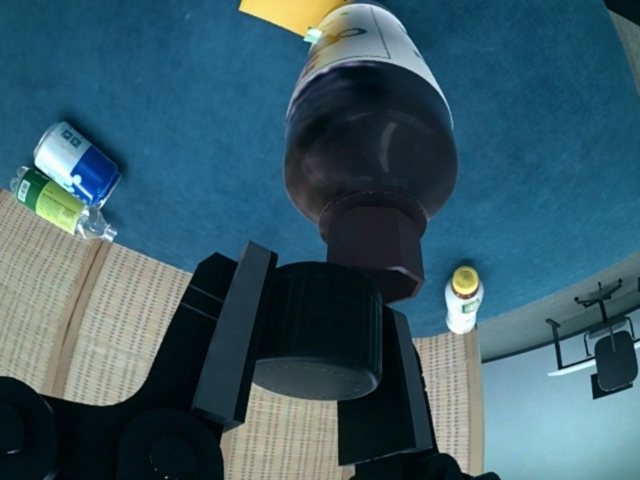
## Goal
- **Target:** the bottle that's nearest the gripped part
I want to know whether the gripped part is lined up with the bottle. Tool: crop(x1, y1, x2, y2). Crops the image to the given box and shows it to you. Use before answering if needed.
crop(110, 130, 460, 480)
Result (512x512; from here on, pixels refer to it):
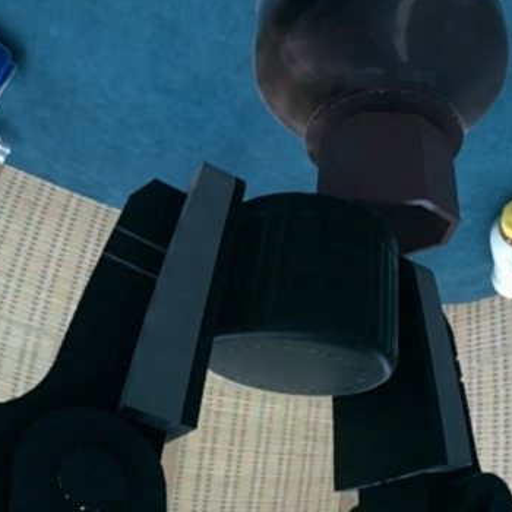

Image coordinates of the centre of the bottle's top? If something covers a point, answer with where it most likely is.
(385,233)

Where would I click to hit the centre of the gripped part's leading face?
(304,254)

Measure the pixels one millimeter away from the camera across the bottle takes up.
2.5

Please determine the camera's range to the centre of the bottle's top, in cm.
7.1 cm

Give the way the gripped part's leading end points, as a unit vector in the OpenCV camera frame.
[0.10, -0.70, 0.71]

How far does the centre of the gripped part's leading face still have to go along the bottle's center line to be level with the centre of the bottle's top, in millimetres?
5.0 mm

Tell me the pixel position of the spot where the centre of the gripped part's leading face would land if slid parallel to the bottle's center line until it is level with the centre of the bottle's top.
(307,226)

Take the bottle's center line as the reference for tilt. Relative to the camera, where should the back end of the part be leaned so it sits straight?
Away from the camera

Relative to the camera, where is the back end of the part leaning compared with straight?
Toward the camera

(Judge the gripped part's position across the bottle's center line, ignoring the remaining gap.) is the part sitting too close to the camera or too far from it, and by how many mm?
too close to the camera, 1.2 mm

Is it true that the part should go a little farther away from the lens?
Yes

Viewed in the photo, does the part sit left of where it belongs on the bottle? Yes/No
Yes

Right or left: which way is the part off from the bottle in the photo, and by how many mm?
Left, 13.1 mm

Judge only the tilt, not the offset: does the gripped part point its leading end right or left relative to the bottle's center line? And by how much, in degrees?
0°
